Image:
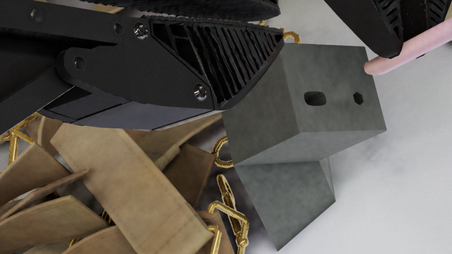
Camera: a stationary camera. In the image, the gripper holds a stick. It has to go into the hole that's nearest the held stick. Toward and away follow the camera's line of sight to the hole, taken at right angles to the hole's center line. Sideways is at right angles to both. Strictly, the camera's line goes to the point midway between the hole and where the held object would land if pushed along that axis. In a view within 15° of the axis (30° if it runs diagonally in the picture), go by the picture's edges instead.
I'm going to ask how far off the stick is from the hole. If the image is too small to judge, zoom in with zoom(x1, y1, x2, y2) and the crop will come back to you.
zoom(232, 0, 452, 220)
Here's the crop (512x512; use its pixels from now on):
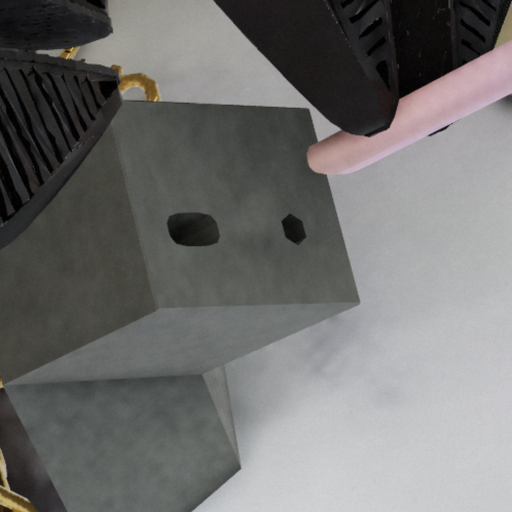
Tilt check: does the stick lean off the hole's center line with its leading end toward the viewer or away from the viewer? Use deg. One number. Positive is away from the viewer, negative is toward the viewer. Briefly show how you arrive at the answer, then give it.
Leading end at (327, 162)
30 mm back along its center line: (444, 101)
If it were straight, that would be at (453, 97)
The difference has a component of 10.2 px toward the viewer
At about 3.62 px/mm, that's 10.2 / 3.62 = 2.8 mm
Its rear end leans asin(2.8 / 30) = 5° that way, so its leading end points away from the viewer
Final answer: +5
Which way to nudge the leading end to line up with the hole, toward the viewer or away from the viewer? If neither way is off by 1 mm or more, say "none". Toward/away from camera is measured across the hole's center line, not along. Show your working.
Leading end at (327, 162), hole at (193, 229)
Gap along the axis ≈ 27.9 mm
Pushed straight in, it lands at (221, 216)
Its miss has a component of 30.5 px away from the viewer
Scale that way ≈ 3.69 px/mm
Offset = 30.5 / 3.69 = 8.3 mm
Final answer: Toward
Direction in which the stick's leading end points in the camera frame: [-0.52, 0.29, 0.80]
